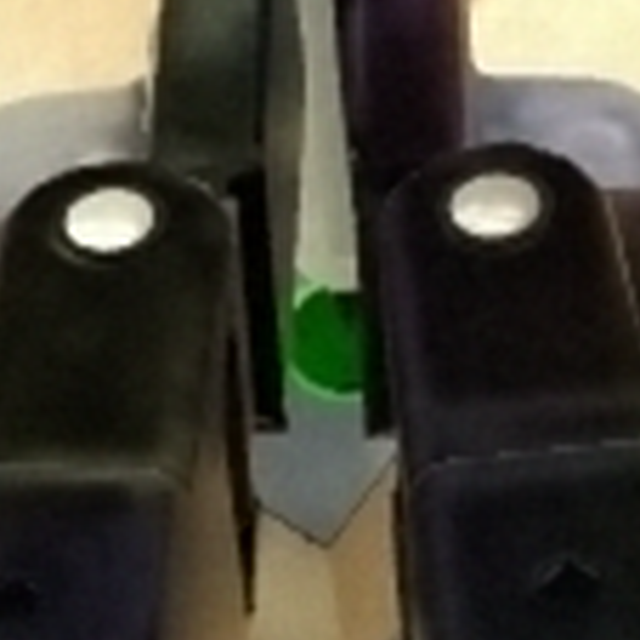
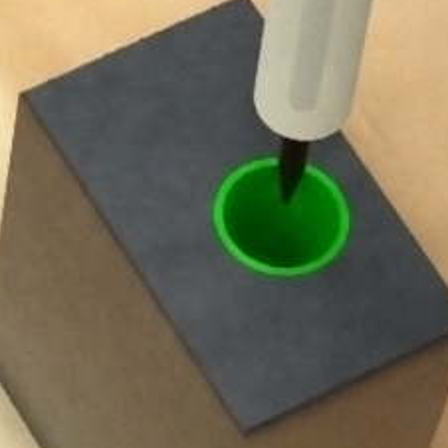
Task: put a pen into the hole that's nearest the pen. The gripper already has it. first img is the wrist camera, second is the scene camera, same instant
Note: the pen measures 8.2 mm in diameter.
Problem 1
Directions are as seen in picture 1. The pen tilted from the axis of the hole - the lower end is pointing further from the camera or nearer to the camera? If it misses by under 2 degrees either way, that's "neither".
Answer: Nearer
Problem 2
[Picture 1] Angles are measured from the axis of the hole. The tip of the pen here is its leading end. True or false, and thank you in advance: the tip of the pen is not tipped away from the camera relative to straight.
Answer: True
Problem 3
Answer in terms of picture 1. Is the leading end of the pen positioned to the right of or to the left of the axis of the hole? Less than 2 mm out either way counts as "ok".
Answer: ok
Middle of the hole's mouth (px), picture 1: (347, 336)
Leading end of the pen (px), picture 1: (350, 326)
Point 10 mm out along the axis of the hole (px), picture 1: (342, 292)
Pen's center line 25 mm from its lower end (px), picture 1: (338, 192)
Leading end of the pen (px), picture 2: (286, 200)
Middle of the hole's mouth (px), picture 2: (281, 216)
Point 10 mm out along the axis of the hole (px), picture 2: (297, 157)
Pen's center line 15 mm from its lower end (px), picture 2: (301, 105)
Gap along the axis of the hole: 2 mm
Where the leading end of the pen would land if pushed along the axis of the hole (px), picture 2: (282, 213)
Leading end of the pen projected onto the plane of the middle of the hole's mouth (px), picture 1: (351, 336)
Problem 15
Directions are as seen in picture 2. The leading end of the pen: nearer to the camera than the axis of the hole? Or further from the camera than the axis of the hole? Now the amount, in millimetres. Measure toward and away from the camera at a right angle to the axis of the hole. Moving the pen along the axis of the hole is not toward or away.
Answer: 0 mm
